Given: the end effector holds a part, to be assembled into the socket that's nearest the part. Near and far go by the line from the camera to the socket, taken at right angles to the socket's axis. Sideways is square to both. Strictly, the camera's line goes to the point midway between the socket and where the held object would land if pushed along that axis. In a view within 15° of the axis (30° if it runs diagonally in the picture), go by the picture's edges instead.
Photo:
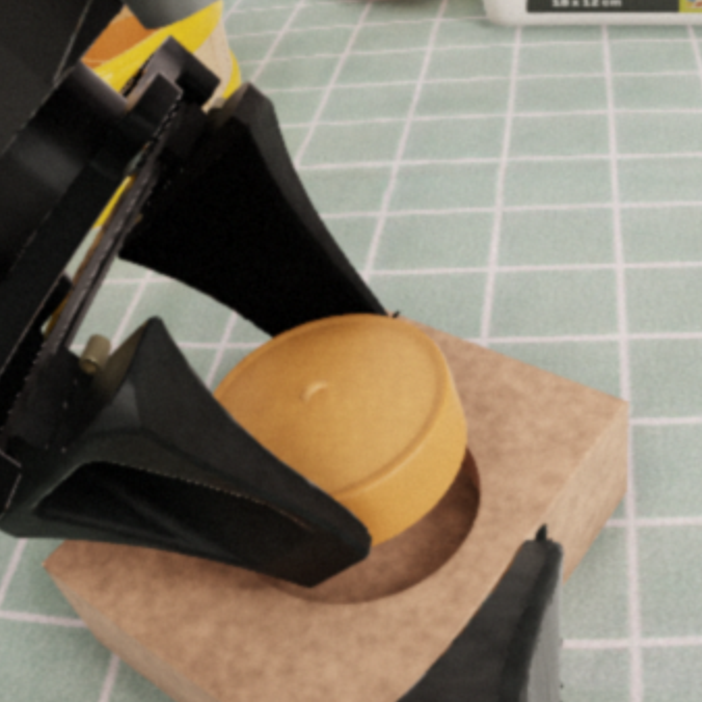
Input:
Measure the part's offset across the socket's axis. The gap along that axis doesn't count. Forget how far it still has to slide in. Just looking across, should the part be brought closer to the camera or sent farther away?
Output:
closer

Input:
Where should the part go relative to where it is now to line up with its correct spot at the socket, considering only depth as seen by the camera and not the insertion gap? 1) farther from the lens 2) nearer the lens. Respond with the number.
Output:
2

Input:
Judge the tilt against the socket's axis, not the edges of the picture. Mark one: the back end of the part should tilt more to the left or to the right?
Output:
right
